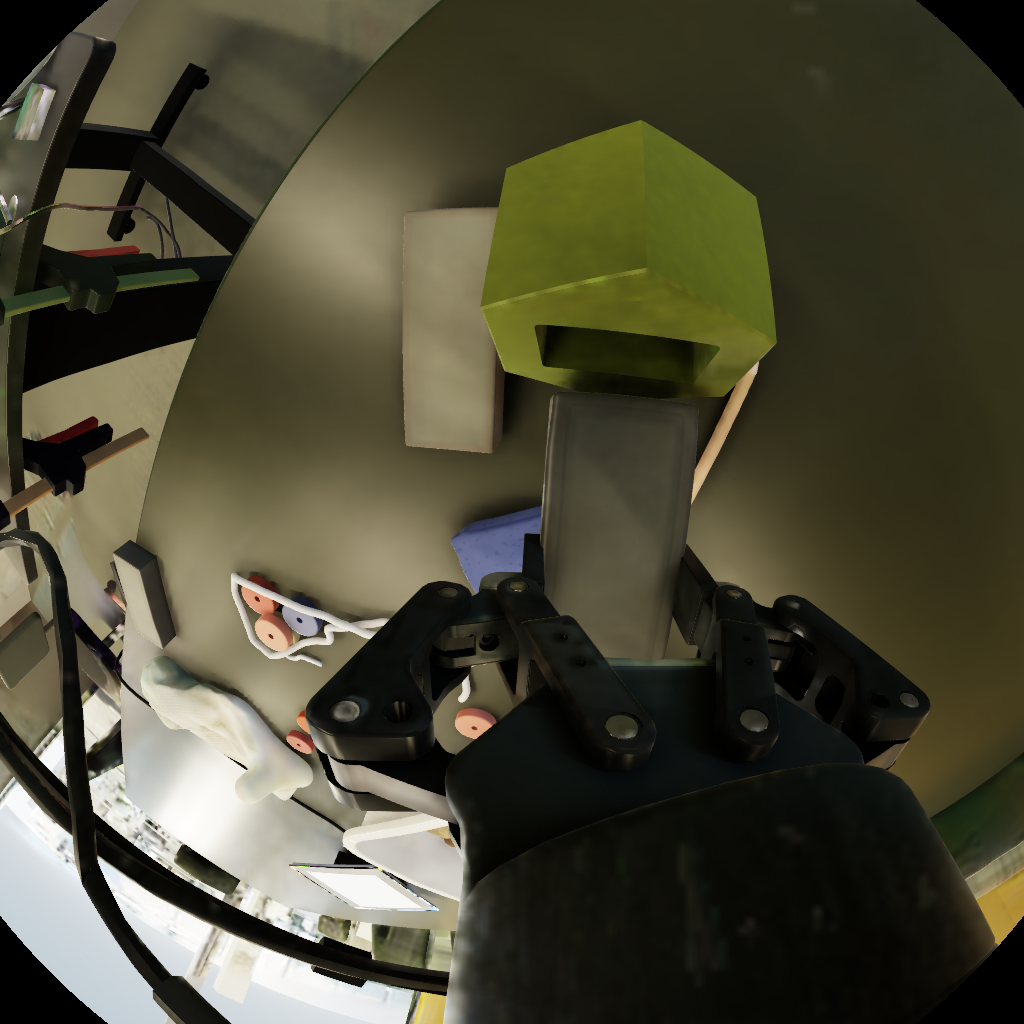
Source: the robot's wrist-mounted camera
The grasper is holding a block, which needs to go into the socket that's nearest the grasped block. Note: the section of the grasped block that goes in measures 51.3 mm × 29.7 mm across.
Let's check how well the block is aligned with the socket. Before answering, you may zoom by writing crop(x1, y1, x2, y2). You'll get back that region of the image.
crop(400, 260, 880, 740)
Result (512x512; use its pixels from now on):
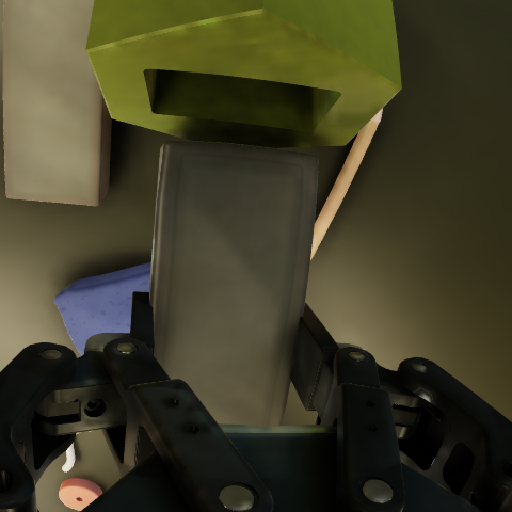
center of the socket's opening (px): (238, 102)
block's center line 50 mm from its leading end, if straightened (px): (222, 296)
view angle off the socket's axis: 65°
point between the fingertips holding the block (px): (217, 320)
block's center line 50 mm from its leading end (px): (222, 293)
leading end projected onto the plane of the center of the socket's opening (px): (236, 132)
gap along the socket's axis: 5.4 mm
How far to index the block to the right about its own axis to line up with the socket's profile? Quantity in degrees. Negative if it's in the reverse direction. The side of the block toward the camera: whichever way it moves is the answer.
-6
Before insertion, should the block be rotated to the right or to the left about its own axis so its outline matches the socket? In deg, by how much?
left, 6°
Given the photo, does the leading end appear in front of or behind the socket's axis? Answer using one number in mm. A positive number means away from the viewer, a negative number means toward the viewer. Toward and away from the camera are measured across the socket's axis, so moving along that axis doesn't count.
+25.1
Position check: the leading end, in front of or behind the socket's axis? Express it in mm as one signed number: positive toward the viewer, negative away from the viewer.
-25.1
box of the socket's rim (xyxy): [142, 68, 343, 132]
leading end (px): (235, 147)
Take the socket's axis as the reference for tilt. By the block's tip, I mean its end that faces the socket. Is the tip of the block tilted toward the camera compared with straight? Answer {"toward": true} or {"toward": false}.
{"toward": true}
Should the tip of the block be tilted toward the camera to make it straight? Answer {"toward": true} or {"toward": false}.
{"toward": false}
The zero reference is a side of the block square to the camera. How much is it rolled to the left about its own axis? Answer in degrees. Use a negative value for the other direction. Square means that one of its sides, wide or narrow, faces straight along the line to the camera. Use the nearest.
-11
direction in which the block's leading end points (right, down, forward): [0.07, -0.98, -0.17]
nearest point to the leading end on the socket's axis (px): (237, 119)
